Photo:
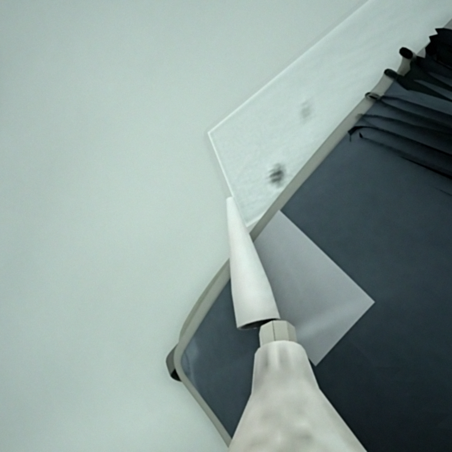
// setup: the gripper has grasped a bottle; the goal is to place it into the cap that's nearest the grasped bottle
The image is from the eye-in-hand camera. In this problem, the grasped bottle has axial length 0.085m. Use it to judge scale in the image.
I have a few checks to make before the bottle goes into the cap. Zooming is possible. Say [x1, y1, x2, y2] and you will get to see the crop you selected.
[190, 242, 400, 452]
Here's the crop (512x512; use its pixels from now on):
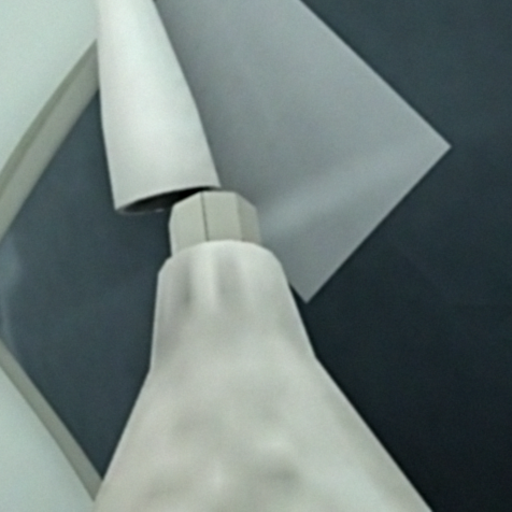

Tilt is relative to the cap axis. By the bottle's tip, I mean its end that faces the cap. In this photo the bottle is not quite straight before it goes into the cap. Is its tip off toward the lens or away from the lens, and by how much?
Away from the lens, 26°

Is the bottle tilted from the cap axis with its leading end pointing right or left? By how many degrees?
right, 6 deg

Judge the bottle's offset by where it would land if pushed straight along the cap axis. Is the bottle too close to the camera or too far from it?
Too close
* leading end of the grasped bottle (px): (211, 216)
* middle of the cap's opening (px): (167, 200)
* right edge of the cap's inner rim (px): (213, 190)
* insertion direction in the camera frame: [-0.19, -0.90, 0.40]
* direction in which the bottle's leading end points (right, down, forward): [-0.02, -0.65, 0.76]
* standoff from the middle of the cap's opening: 4.5 mm
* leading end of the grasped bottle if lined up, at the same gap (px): (174, 232)
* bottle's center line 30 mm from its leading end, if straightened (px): (271, 460)
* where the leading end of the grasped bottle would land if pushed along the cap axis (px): (203, 183)
